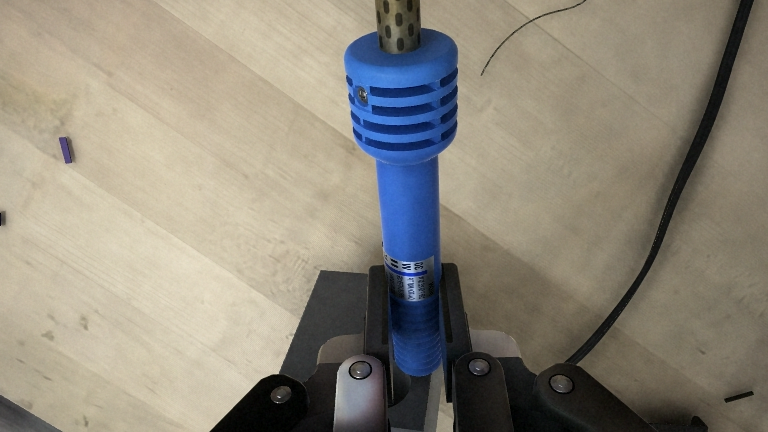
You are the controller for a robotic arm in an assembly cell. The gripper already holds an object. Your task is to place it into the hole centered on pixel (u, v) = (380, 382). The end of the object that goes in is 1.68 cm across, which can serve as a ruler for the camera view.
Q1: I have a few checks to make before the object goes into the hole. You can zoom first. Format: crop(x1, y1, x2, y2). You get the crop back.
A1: crop(320, 202, 550, 432)
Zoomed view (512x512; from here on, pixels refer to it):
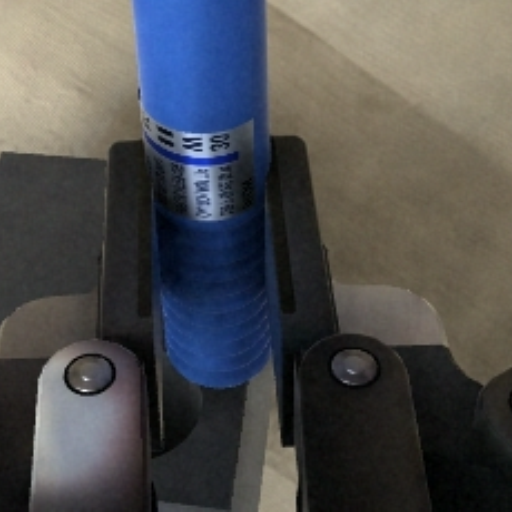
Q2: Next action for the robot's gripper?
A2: Move the object 14.2 mm left. Then slide it straight in.
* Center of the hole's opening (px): (134, 401)
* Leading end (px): (219, 344)
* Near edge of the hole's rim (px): (137, 461)
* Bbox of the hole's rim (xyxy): [67, 347, 201, 461]
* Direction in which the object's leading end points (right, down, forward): [0.08, 0.78, 0.62]
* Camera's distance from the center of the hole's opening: 20.4 cm
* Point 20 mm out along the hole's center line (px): (124, 320)
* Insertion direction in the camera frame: [0.07, 0.80, 0.60]
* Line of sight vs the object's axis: 37°
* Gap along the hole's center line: 11.3 mm
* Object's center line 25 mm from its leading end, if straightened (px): (214, 231)
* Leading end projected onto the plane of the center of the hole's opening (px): (221, 389)
